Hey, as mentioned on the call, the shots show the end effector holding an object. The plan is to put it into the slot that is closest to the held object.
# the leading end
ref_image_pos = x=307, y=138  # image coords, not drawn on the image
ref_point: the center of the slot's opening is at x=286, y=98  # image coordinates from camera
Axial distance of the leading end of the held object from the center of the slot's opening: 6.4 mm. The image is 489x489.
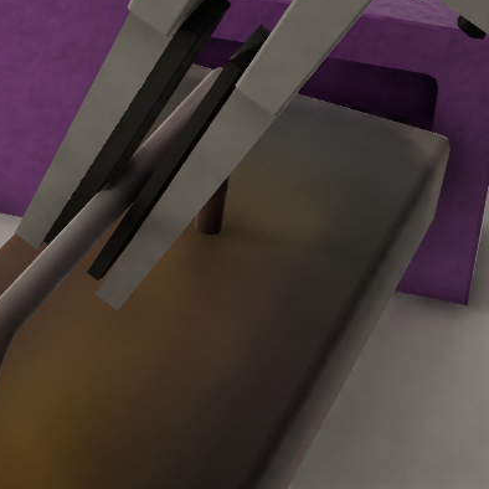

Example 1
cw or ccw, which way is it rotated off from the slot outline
cw

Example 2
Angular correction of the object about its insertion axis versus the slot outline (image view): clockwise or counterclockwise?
counterclockwise

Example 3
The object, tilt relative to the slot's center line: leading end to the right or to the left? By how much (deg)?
8° right

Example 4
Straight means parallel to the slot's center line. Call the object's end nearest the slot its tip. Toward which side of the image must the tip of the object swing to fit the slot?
Left

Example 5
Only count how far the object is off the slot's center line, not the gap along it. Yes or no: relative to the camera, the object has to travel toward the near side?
Yes

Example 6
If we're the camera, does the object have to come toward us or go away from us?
toward us

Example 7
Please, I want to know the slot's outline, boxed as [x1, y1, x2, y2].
[142, 26, 440, 171]

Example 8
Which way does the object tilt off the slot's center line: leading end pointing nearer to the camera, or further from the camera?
Further

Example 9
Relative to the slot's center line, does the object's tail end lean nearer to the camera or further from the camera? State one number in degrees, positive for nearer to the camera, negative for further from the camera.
+6

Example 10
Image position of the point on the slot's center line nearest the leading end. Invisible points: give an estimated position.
x=280, y=114

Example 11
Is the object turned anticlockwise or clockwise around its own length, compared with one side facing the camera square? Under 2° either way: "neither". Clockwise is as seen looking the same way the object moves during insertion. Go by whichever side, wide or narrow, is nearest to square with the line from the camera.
Anticlockwise

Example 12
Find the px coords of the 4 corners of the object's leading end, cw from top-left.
x=184, y=58, x=453, y=134, x=432, y=220, x=170, y=142

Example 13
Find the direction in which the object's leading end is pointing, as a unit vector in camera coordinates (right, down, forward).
[0.38, -0.36, 0.85]
